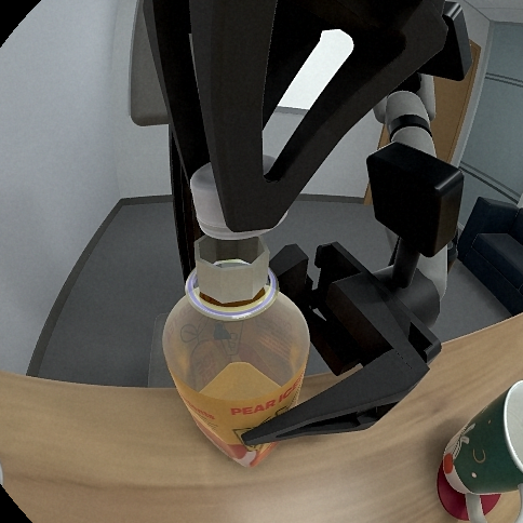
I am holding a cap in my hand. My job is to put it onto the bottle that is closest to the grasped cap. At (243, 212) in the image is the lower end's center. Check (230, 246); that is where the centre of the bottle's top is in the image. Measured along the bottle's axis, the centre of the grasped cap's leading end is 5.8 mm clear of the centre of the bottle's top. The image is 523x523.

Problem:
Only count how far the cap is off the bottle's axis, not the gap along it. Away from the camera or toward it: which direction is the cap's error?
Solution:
Away from the camera.

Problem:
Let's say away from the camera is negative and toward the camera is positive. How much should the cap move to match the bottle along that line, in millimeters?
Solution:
+11.5 mm

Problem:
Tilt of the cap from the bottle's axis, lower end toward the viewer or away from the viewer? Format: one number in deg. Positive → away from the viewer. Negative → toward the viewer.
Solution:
3

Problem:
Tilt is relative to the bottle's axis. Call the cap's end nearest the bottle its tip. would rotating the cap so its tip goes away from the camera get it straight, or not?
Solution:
no

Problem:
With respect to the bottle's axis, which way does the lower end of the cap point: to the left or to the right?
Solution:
right

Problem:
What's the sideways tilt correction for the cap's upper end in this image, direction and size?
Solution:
Right, 11°

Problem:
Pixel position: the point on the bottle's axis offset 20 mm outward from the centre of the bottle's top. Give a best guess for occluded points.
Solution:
(231, 184)

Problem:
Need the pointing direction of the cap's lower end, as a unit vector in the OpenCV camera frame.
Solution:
[0.03, 0.73, 0.68]

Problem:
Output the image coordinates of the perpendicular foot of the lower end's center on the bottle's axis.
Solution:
(230, 230)

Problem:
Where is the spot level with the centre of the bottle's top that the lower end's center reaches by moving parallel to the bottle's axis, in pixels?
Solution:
(242, 227)
